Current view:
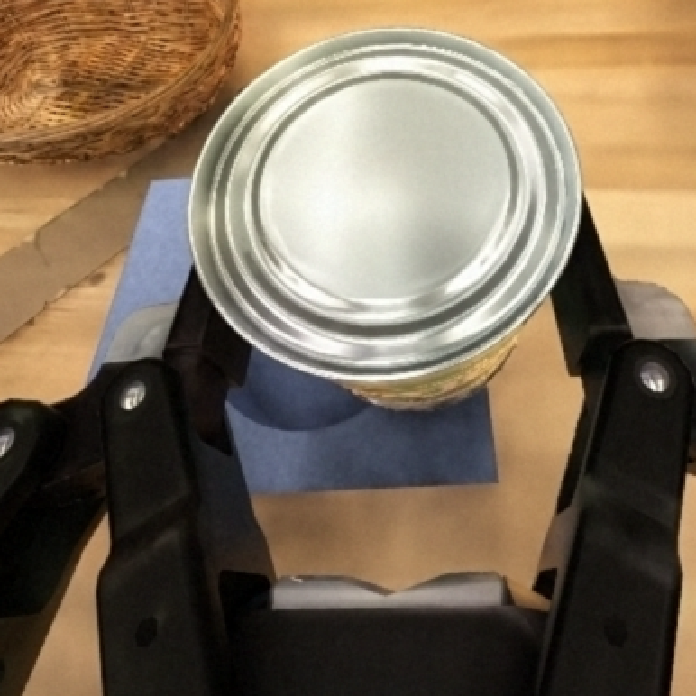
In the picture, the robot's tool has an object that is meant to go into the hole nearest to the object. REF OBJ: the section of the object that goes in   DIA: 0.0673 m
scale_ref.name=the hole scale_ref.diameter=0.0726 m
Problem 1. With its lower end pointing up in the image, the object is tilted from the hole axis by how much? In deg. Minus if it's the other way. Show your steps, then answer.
Lower end at x=413, y=286
50 mm back along its center line: x=396, y=224
If it were straight, that would be at x=388, y=211
The difference has a component of 12.4 px down in the image
At about 4.1 px/mm, that's 12.4 / 4.1 = 3.0 mm
Its back end leans asin(3.0 / 50) = 3° that way, so its lower end points up in the image
So: 3

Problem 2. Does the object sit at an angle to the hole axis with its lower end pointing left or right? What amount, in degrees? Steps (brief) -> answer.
Lower end at x=413, y=286
50 mm back along its center line: x=396, y=224
If it were straight, that would be at x=388, y=211
The difference has a component of 8.9 px right
At about 4.5 px/mm, that's 8.9 / 4.5 = 2.0 mm
Its back end leans asin(2.0 / 50) = 2° that way, so its lower end points left
So: Left, 2°
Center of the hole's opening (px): x=313, y=300
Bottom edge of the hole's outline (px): x=298, y=431
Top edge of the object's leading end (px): x=413, y=188
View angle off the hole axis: 25°
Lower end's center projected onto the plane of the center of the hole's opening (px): x=415, y=292
